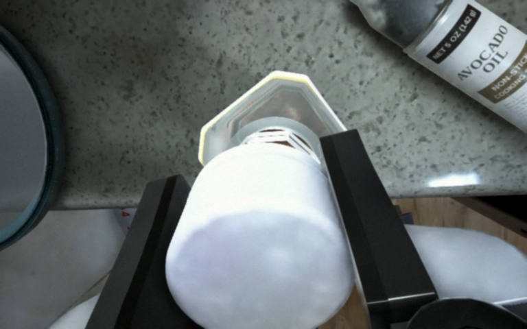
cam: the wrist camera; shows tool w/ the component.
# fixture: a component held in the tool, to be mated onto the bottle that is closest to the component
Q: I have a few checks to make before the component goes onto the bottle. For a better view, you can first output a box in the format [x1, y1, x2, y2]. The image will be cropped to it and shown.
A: [150, 100, 370, 320]
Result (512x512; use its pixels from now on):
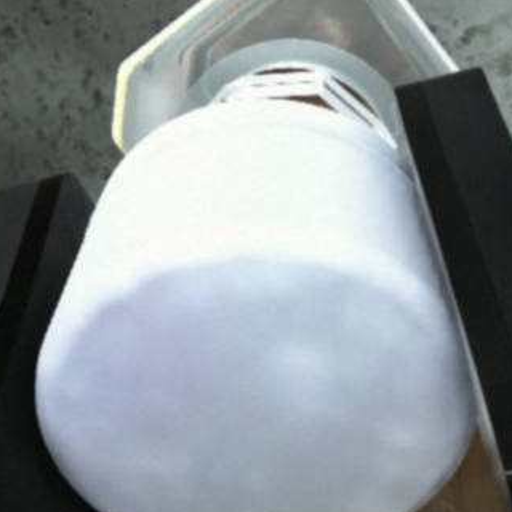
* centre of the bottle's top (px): [280, 199]
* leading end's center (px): [264, 251]
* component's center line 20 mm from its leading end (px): [256, 404]
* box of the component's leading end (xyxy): [95, 94, 436, 381]
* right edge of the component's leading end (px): [436, 250]
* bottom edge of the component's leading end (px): [266, 384]

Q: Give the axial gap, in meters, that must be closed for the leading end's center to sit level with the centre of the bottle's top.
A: Can't tell exactly from nearly end-on: about 0.005 to 0.016 m. A side view would help.
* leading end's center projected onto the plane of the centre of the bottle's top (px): [272, 225]
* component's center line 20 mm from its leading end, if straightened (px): [239, 339]

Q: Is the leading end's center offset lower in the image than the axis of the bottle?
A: yes

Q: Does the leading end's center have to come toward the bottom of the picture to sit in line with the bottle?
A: no

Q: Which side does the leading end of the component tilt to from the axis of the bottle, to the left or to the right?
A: left

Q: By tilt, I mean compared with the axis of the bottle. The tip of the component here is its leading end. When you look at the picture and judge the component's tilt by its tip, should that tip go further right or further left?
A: The tip should go further right.

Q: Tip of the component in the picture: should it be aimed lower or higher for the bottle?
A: lower

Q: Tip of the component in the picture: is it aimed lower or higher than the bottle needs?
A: higher
